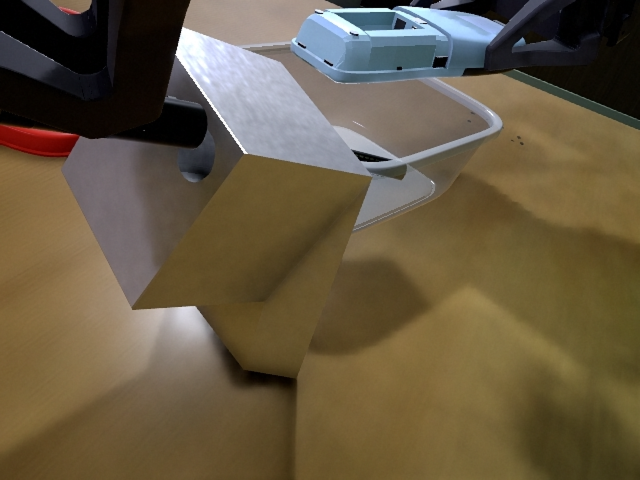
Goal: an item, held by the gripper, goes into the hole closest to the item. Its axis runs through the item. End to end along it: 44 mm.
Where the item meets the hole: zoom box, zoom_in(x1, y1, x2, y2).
zoom_in(120, 60, 310, 250)
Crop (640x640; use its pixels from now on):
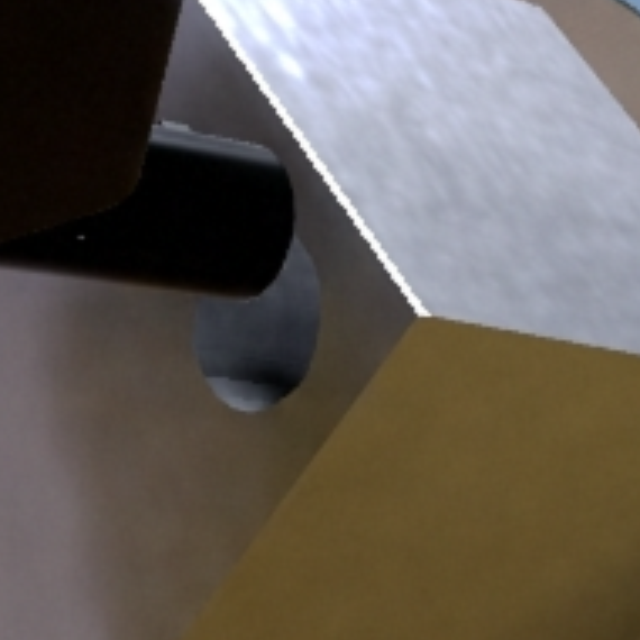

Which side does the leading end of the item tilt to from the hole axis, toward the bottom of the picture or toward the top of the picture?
Up

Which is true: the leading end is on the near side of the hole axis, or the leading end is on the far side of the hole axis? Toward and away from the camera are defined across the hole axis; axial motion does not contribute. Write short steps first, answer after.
Leading end at [269, 226], hole at [255, 317]
Gap along the axis ≈ 4.3 mm
Pushed straight in, it lands at [318, 237]
Its miss has a component of 48.4 px to the near side
Scale that way ≈ 9.8 px/mm
Offset = 48.4 / 9.8 = 4.9 mm
Final answer: Near side

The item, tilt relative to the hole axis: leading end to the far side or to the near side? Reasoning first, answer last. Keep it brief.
If it were straight, the item would be seen about 49° from end-on
It's seen about 56° from end-on
Its rear end leans 56 - 49 = 7° to the far side, so its leading end points to the near side
Final answer: Near side

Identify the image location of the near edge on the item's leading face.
[313, 234]

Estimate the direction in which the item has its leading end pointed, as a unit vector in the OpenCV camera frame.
[0.71, 0.01, 0.71]

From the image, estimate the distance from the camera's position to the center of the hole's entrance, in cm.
15.9 cm

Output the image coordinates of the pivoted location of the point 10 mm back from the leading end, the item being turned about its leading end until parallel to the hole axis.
[148, 201]

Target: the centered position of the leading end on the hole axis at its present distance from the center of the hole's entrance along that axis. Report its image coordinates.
[206, 308]

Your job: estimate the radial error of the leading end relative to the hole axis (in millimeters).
7.9 mm
